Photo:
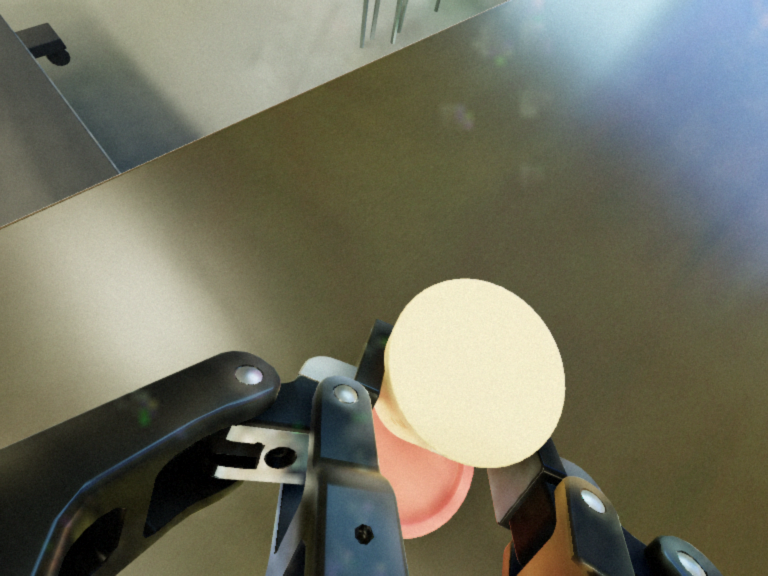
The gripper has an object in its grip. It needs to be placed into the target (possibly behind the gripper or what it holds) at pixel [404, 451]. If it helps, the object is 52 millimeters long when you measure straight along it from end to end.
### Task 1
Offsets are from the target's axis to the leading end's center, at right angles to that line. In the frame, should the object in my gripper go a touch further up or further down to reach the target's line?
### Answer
down

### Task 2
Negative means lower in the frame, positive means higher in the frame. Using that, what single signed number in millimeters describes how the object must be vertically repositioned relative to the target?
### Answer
-21 mm

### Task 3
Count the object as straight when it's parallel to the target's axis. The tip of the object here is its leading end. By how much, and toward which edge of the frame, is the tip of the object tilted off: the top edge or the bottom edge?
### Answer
2.6° toward the bottom edge

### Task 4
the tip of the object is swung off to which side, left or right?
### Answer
left

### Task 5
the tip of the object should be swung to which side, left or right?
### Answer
right

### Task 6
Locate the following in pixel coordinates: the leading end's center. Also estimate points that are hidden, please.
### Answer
[420, 389]

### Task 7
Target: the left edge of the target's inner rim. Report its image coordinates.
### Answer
[340, 452]

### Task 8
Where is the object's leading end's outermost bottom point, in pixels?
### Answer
[422, 444]

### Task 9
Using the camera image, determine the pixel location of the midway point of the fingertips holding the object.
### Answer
[438, 373]

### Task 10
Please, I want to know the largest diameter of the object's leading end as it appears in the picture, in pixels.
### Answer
104

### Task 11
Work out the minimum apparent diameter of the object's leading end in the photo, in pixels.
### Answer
95

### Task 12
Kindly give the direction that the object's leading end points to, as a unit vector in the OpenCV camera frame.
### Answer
[-0.19, 0.38, 0.91]

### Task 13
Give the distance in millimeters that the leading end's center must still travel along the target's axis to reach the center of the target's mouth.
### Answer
Hard to tell when looking along the axis: about 0 to 5 mm. A side view would settle it.

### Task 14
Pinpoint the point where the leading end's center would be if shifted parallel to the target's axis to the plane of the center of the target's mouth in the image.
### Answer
[418, 390]
